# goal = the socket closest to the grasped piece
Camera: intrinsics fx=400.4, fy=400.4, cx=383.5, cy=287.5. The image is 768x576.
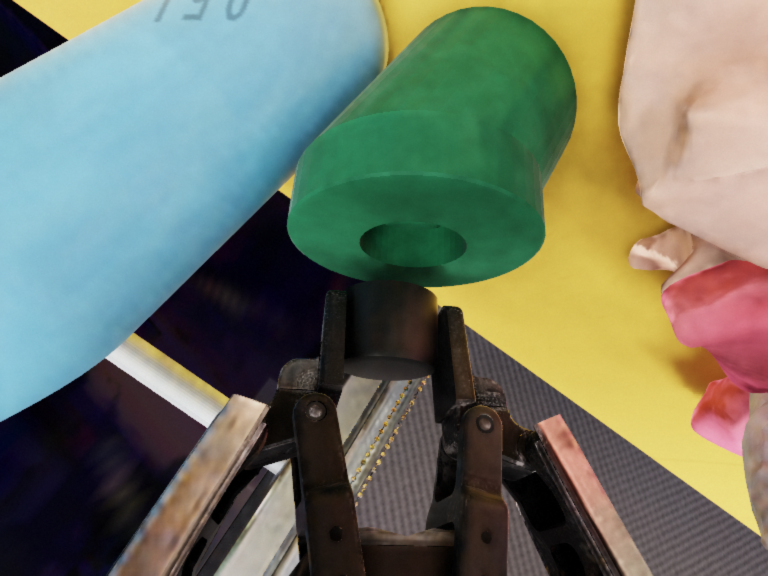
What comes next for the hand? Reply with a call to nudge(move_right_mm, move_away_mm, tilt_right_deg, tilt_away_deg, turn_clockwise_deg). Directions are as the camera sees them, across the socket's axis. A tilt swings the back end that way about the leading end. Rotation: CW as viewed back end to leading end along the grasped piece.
nudge(7.6, -16.6, -1, 5, 0)
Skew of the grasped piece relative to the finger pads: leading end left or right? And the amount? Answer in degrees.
0°
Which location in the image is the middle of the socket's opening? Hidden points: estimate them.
(412, 247)
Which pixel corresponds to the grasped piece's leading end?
(388, 300)
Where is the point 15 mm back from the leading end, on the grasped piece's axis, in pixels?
(387, 337)
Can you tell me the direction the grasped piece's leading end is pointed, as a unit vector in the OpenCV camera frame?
[0.05, -0.91, 0.41]
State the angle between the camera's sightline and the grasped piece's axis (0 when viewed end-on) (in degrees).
67
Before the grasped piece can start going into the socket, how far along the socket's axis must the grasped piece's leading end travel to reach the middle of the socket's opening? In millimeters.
16 mm
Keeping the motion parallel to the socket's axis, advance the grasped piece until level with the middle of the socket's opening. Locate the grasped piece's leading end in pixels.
(391, 263)
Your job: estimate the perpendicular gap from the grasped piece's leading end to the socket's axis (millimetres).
18
